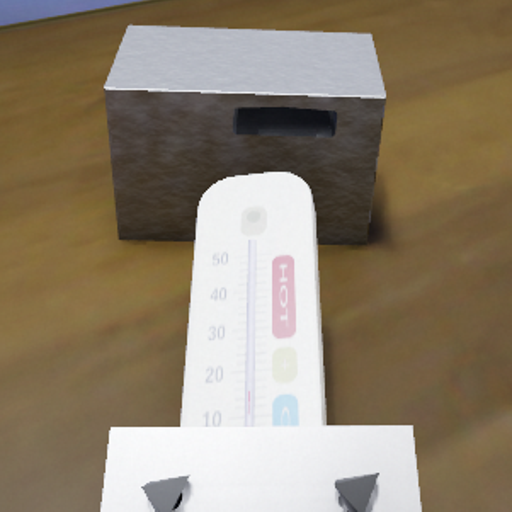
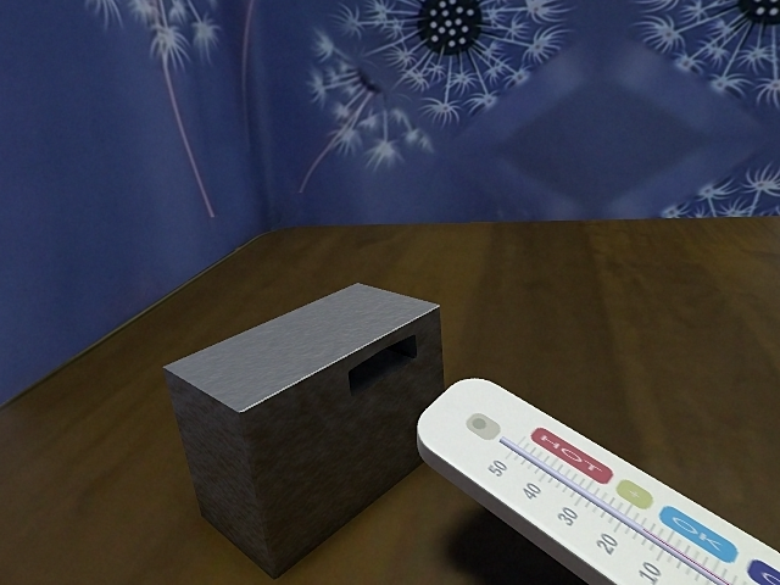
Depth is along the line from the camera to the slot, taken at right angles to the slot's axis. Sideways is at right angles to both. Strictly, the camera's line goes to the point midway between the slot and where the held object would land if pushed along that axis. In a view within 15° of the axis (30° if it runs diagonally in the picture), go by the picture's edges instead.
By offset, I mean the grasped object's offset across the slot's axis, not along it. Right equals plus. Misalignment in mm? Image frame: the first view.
-7.8 mm
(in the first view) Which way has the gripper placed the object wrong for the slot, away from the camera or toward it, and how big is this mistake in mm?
Away from the camera, 1.6 mm.
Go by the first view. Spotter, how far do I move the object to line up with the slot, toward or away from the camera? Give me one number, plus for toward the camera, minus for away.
+1.6 mm
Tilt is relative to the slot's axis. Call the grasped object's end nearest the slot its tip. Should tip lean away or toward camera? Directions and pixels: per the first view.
away
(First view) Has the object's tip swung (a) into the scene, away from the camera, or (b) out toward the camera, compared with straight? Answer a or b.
b
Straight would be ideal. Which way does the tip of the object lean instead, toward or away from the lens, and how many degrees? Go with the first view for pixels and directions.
Toward the lens, 14°
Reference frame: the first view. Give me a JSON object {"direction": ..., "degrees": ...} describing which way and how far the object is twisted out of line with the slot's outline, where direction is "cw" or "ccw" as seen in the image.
{"direction": "ccw", "degrees": 11}
